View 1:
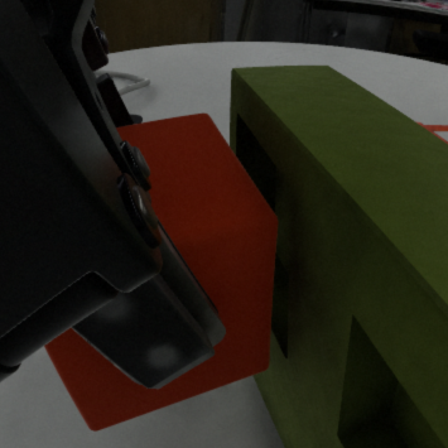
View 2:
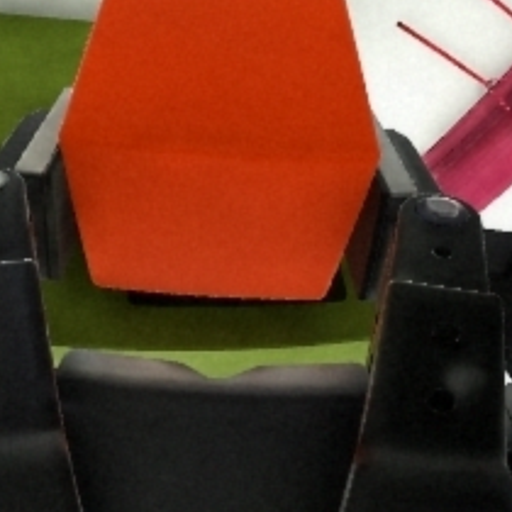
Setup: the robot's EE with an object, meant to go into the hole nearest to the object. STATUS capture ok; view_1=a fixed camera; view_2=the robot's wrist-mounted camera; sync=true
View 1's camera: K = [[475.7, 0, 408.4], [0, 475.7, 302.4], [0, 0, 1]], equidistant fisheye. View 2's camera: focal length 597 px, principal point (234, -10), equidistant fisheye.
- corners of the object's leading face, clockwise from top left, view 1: (209, 109), (282, 217), (271, 371), (209, 252)
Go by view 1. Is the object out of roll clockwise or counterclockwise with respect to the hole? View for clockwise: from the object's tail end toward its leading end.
clockwise
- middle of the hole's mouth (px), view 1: (257, 231)
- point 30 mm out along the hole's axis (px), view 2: (254, 136)
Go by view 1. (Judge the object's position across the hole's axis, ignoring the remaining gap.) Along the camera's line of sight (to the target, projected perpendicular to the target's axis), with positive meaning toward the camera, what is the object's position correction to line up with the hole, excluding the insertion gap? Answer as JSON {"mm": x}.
{"mm": -6.2}
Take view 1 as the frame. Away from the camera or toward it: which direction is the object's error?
Toward the camera.
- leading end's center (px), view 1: (236, 239)
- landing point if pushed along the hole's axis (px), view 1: (263, 234)
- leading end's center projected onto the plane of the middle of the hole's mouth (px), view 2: (208, 223)
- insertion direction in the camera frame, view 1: [0.84, -0.21, 0.49]
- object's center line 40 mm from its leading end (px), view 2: (222, 83)
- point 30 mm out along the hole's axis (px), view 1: (148, 251)
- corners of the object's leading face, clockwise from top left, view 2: (123, 122), (309, 134), (325, 301), (91, 288)
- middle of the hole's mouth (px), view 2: (230, 215)
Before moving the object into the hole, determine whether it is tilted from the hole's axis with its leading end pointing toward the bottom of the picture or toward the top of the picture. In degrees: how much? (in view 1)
up, 3 degrees
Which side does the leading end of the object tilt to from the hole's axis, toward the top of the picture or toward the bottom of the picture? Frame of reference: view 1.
up
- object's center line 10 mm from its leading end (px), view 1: (198, 249)
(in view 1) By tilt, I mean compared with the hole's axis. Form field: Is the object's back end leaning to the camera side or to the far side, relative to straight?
The back end leans 5° to the camera side.
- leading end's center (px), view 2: (212, 205)
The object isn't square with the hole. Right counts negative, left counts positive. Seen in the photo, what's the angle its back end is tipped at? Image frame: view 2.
6°
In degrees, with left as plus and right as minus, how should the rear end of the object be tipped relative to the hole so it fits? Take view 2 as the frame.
-6°
